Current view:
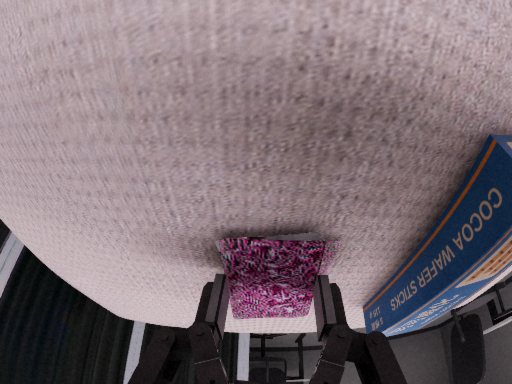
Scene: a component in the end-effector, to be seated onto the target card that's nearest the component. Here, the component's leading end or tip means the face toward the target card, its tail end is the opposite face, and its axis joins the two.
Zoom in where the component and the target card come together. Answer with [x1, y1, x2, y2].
[140, 164, 360, 384]
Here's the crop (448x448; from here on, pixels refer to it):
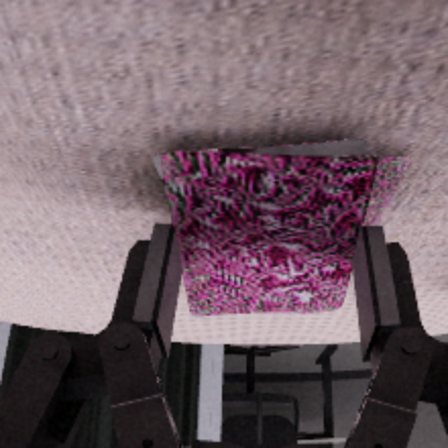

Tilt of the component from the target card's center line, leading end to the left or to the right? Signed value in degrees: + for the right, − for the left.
-0.9

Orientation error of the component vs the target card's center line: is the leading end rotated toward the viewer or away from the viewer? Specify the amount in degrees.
away, 11.7°

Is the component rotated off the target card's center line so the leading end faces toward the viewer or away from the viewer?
away
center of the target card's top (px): x=271, y=222
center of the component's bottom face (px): x=269, y=246
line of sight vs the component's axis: 55.2°
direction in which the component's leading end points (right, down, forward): [0.02, -0.56, 0.83]
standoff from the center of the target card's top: 9 mm
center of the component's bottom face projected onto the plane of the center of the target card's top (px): x=269, y=222
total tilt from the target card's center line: 11.7°
